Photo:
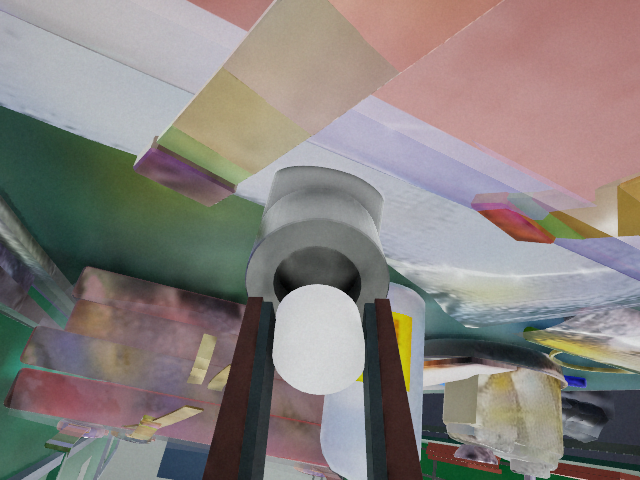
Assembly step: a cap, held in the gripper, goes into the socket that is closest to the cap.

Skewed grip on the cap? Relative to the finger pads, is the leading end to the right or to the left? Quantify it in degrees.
Left, 0.7°

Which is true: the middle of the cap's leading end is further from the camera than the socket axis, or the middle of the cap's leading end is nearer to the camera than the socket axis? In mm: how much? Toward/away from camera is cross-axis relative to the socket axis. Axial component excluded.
Further, 7 mm

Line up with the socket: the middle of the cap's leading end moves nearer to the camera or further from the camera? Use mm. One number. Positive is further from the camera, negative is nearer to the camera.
-7
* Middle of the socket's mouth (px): [317, 285]
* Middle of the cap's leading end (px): [317, 321]
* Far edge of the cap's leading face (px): [317, 354]
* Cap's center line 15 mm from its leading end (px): [316, 350]
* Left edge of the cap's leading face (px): [275, 320]
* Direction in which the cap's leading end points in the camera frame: [0.02, -0.41, 0.91]
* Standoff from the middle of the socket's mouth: 11 mm
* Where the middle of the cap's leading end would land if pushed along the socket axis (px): [317, 301]
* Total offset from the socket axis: 7 mm
